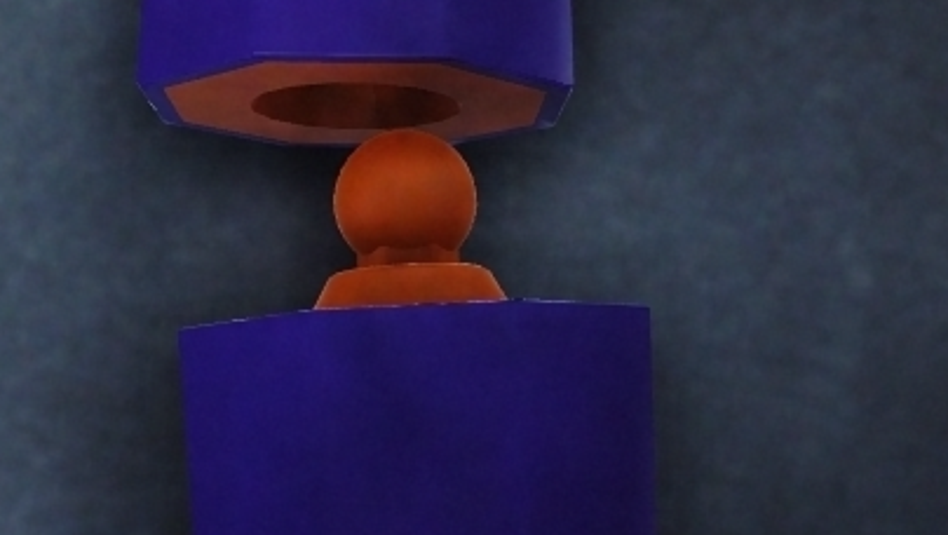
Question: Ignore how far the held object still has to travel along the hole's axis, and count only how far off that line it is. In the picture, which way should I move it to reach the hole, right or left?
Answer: left
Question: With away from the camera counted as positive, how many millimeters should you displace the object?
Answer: 7 mm
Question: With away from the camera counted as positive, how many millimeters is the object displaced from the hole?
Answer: -7 mm
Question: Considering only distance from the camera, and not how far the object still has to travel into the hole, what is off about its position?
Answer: It is too close to the camera
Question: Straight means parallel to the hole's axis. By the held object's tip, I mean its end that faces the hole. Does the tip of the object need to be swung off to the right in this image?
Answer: Yes.
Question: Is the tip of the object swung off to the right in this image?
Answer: No.
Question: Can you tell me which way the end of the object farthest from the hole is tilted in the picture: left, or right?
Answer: Right
